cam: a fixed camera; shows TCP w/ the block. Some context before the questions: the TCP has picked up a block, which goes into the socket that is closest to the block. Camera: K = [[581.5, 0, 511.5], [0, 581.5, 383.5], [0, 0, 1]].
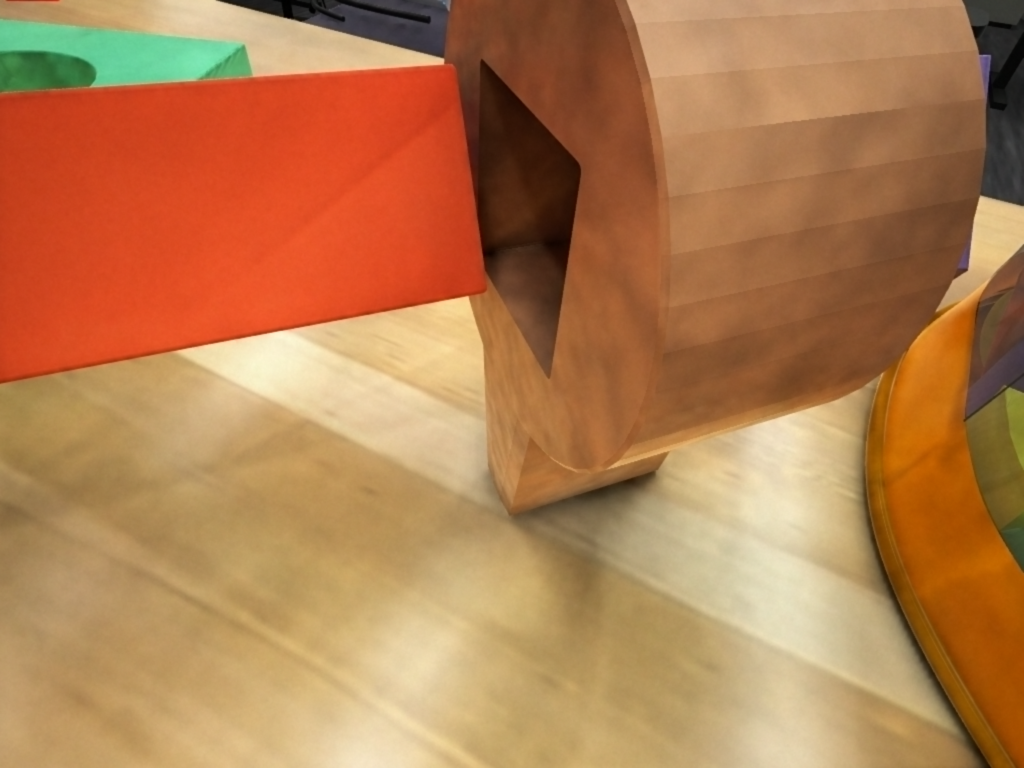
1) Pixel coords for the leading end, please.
(448, 190)
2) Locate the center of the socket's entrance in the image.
(515, 222)
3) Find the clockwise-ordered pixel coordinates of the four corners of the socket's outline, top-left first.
(480, 56), (583, 165), (549, 382), (476, 256)
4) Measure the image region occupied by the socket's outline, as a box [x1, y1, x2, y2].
[476, 56, 583, 382]
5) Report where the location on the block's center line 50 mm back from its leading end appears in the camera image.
(168, 226)
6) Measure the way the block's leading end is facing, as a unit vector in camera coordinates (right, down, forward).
[0.93, -0.22, 0.28]
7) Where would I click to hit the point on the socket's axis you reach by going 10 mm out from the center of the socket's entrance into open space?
(460, 231)
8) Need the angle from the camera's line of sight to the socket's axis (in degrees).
70 deg
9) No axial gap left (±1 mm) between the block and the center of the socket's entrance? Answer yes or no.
no
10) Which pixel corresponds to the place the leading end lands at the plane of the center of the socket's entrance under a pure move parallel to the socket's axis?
(476, 186)
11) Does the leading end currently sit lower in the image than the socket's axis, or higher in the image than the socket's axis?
higher
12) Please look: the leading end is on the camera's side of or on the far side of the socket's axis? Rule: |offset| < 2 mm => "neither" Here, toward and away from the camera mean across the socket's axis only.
far side
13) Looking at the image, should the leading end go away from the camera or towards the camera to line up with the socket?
towards
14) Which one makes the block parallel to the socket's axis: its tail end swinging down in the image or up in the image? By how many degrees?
0 deg
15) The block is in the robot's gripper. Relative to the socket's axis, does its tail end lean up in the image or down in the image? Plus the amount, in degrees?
0 deg
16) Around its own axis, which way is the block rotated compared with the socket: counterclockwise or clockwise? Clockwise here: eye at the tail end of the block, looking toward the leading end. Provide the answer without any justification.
counterclockwise
